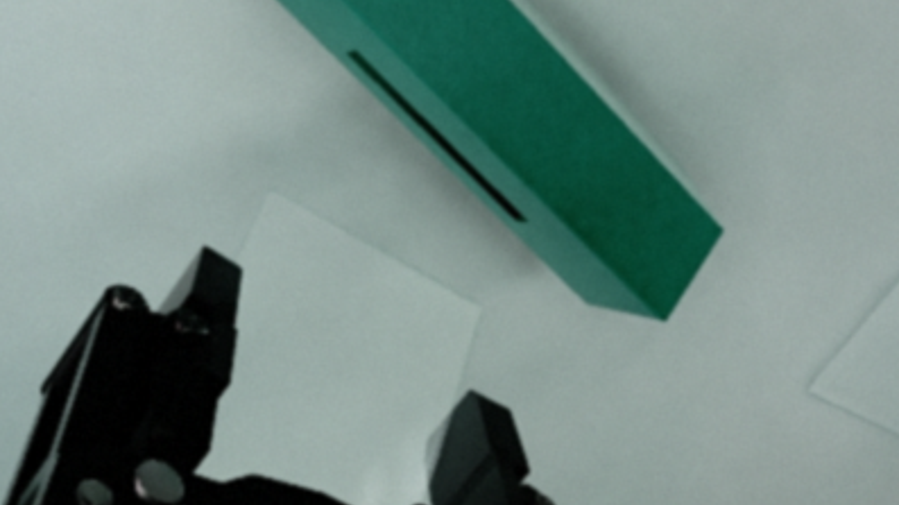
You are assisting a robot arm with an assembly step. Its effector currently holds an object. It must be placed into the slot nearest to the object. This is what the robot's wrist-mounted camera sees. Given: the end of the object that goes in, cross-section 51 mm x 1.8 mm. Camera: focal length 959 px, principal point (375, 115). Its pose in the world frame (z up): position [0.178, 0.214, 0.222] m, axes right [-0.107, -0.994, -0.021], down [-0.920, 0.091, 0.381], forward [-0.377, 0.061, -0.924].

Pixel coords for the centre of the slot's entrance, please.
(440, 139)
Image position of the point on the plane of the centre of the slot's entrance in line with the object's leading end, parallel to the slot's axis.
(462, 141)
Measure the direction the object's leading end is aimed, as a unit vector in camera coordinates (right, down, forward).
[0.33, -0.79, 0.51]
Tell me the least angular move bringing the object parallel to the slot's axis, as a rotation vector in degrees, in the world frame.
[-17, -6, -8]
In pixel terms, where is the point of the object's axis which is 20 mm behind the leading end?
(345, 340)
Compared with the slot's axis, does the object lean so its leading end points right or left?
left
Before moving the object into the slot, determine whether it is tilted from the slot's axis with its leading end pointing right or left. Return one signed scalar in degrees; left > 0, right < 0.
15.3
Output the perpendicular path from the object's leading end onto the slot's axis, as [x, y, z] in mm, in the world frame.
[-2.3, 4.6, -7.2]
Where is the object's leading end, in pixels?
(380, 247)
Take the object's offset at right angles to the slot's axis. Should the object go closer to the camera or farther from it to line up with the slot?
Farther
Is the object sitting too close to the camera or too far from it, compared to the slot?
Too close
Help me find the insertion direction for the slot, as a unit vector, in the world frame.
[0.50, -0.65, -0.57]
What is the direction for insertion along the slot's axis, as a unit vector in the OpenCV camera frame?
[0.60, -0.74, 0.30]
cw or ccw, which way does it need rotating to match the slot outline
cw
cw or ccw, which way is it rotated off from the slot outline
ccw
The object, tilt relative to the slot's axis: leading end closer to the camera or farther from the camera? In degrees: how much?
13.1° farther
